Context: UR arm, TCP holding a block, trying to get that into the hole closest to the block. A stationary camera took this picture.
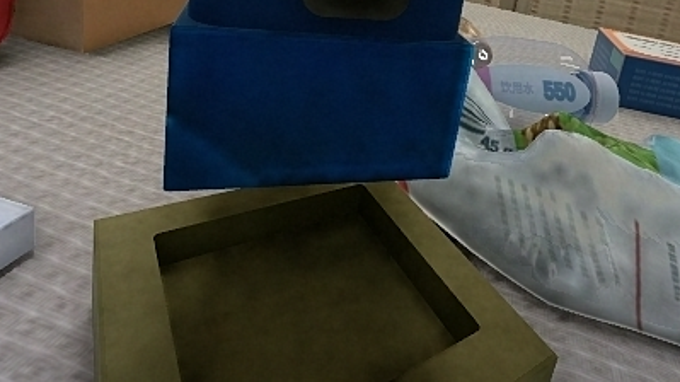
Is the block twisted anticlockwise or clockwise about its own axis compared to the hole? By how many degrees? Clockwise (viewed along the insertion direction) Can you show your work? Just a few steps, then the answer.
Across its leading end, its midline runs from (186, 117) to (414, 117)
Matched to the hole, that would run from (187, 135) to (402, 104)
So it's rolled about 18° clockwise
Answer: 18° clockwise
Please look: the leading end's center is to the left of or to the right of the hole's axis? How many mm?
6.6 mm left
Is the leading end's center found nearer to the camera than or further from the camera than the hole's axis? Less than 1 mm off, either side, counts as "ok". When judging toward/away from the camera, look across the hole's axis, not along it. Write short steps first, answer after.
Leading end at (310, 117), hole at (311, 279)
Gap along the axis ≈ 35.1 mm
Pushed straight in, it lands at (296, 220)
Its miss has a component of 58.8 px further from the camera
Scale that way ≈ 2.59 px/mm
Offset = 58.8 / 2.59 = 22.7 mm
Answer: further
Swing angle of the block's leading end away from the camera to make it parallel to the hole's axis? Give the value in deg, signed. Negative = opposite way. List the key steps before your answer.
Leading end at (310, 117)
20 mm back along its center line: (318, 53)
If it were straight, that would be at (319, 53)
The difference has a component of 0.0 px nearer to the camera
At about 1.22 px/mm, that's 0.0 / 1.22 = 0.0 mm
Its back end leans asin(0.0 / 20) = 0° that way
Answer: 0
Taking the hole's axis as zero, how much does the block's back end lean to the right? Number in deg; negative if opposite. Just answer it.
-1
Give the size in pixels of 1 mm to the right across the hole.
3.9
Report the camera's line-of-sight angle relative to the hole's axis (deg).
46
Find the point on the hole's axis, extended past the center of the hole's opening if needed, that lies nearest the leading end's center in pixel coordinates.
(329, 162)
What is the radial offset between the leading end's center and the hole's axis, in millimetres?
23.7
